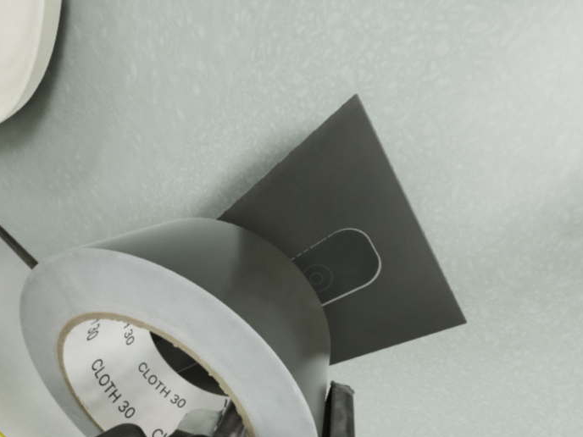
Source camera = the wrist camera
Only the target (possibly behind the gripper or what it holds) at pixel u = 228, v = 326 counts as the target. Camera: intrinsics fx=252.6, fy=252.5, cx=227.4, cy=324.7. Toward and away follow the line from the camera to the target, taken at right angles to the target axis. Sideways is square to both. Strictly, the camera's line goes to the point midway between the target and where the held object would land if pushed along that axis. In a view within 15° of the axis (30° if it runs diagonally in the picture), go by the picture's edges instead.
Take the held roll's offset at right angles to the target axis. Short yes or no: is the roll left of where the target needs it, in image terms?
Yes
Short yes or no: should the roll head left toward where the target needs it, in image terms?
No
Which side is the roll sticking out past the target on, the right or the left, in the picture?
left
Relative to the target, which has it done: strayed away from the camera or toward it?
toward
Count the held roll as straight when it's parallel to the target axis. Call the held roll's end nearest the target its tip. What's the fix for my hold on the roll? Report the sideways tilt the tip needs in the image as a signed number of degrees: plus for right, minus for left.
-4°
